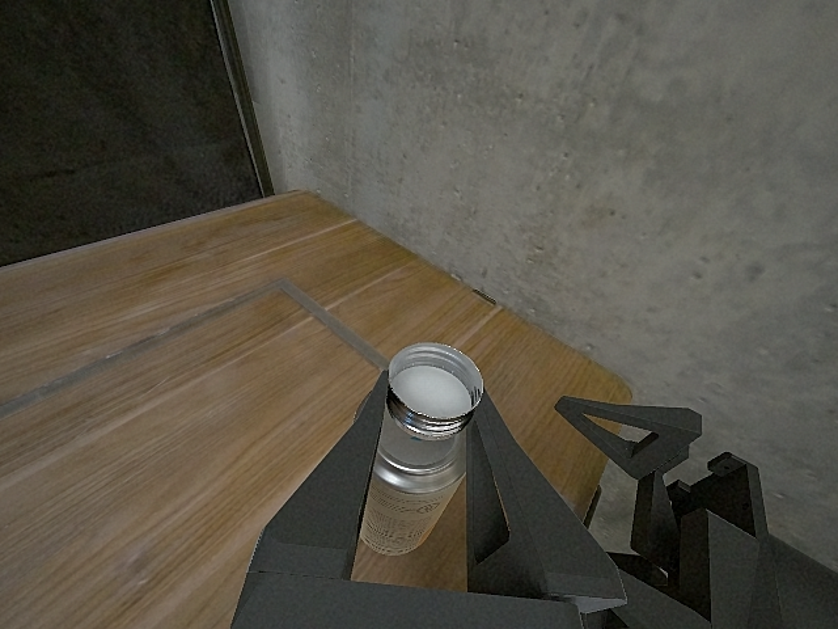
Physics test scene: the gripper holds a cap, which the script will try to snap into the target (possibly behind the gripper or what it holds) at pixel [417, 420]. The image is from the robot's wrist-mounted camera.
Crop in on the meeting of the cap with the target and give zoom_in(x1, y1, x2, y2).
zoom_in(330, 360, 550, 580)
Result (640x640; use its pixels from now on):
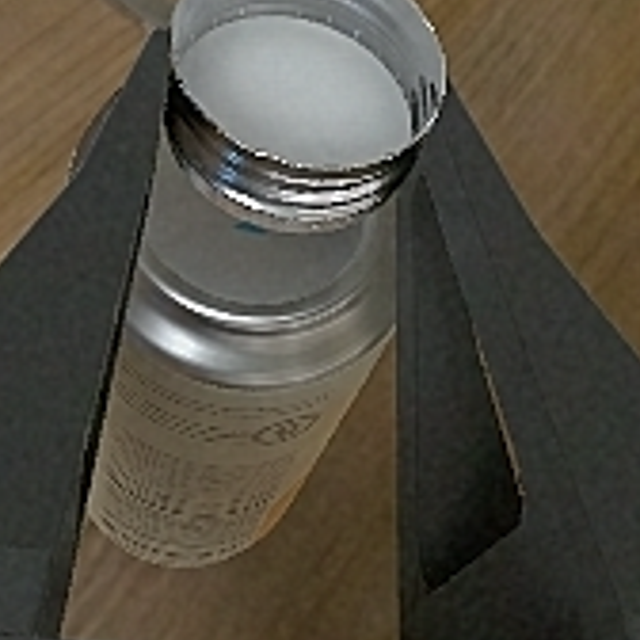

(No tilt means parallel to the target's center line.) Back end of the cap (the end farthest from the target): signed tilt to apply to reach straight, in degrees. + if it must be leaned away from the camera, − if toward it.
-5°

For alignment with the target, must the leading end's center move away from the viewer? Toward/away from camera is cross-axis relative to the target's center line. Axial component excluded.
Yes

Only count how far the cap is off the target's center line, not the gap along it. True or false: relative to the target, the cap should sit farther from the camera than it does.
True

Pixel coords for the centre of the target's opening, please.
(255, 174)

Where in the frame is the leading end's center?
(287, 120)

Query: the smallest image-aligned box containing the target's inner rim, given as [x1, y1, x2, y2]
[128, 68, 378, 302]

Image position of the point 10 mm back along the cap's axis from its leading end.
(299, 78)

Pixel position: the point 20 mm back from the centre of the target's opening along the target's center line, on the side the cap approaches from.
(272, 112)

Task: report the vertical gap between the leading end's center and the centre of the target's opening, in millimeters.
31

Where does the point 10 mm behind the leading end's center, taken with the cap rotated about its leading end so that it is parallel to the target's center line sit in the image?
(298, 82)
